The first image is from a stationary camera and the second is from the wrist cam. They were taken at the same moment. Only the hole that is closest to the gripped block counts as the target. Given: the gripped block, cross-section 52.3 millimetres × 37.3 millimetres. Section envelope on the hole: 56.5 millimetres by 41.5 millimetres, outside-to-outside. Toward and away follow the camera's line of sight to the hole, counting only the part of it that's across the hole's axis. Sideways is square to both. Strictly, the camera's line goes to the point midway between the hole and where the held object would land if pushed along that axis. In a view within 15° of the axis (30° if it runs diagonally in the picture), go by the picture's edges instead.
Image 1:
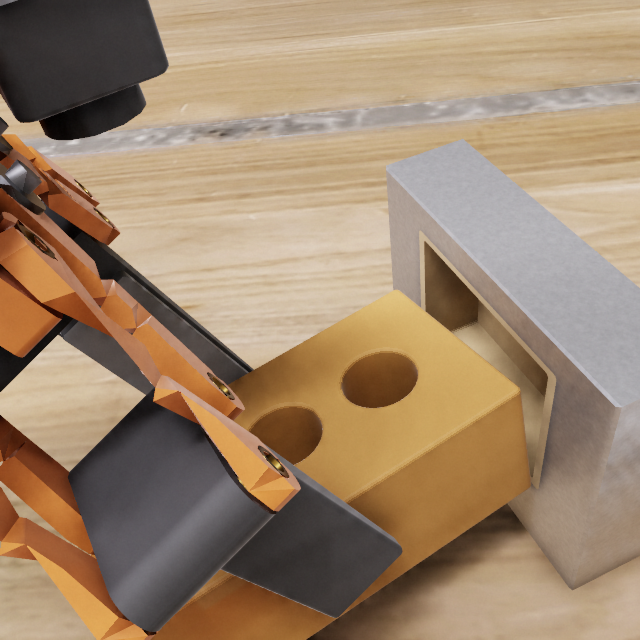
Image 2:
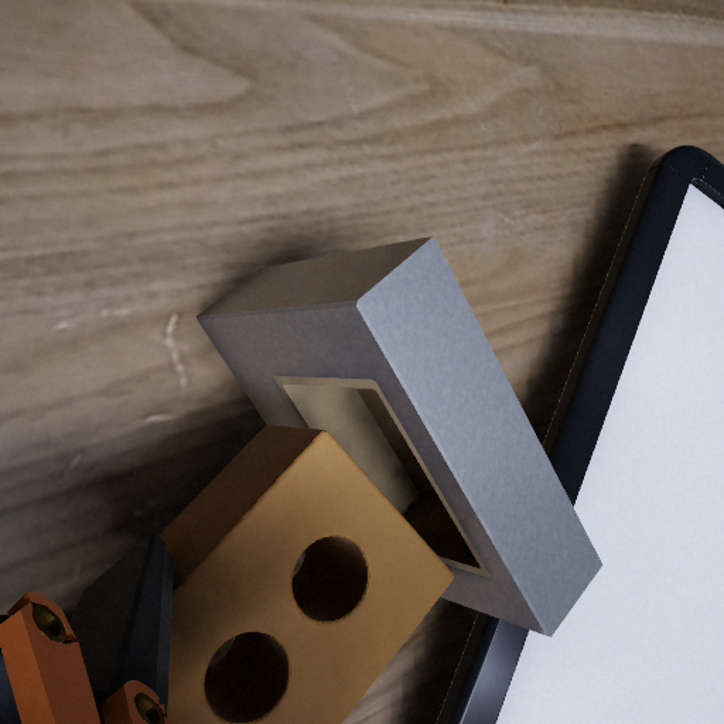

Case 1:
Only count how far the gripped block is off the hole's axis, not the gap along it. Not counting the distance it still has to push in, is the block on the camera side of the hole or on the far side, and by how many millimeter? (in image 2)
On the far side, 5 mm.
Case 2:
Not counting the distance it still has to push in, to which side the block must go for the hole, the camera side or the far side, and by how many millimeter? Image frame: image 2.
To the camera side, 5 mm.
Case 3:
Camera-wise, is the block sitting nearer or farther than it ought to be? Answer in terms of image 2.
farther
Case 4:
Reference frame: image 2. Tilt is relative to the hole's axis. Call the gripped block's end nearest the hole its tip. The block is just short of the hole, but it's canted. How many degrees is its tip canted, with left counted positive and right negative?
+3°
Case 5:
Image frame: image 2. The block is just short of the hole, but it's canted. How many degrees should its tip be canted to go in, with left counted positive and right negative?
-3°
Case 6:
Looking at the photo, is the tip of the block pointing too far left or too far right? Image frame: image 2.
It's pointing too far left.
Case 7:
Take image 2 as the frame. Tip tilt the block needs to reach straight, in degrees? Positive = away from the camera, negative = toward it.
+7°
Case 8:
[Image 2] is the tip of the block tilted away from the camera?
no
